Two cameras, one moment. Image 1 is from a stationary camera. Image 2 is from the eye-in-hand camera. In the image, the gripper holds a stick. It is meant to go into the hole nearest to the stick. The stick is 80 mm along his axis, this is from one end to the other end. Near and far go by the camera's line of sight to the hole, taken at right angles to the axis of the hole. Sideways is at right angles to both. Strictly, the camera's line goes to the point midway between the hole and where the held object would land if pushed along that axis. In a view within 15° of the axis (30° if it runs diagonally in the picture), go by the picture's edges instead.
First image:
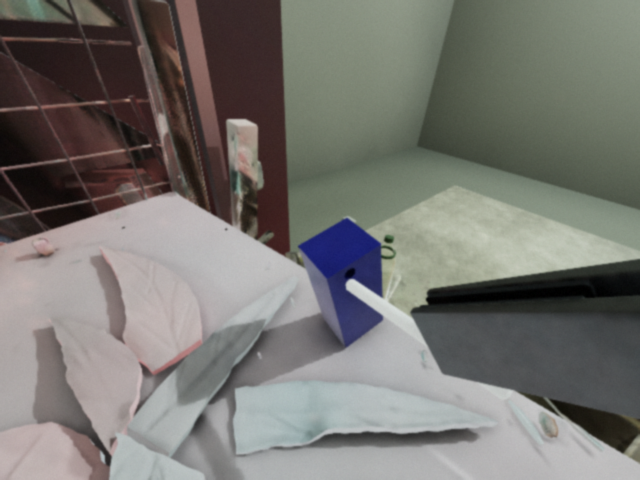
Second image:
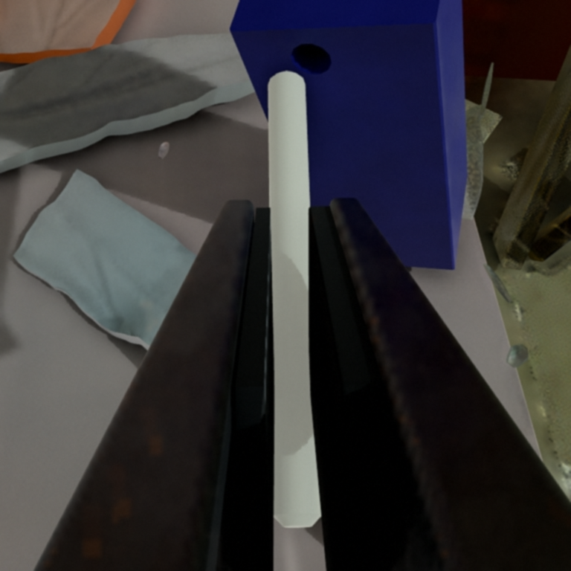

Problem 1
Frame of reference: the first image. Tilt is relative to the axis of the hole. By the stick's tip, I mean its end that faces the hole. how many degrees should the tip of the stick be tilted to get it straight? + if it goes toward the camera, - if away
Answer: -9°

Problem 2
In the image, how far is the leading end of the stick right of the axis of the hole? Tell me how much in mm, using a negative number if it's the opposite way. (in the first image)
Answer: -4.4

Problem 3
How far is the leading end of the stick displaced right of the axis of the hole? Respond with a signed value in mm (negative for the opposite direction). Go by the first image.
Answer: -4.4
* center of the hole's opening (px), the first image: (350, 273)
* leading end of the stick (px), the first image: (348, 282)
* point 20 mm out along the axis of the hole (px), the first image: (373, 297)
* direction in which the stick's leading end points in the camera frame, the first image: [-0.71, -0.44, 0.54]
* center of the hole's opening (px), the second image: (311, 59)
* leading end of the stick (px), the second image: (286, 78)
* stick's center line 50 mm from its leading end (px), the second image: (292, 326)
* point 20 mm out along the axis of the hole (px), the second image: (287, 144)
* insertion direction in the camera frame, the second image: [0.22, -0.89, 0.40]
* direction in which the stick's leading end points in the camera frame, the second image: [-0.02, -0.91, 0.40]
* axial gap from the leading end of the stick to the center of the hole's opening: 3.7 mm
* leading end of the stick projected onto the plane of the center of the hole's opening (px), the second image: (290, 63)
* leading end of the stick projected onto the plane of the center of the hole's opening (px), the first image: (344, 278)

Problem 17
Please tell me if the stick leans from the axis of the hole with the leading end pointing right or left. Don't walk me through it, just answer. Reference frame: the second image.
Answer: left

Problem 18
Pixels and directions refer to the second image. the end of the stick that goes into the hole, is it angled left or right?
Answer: left
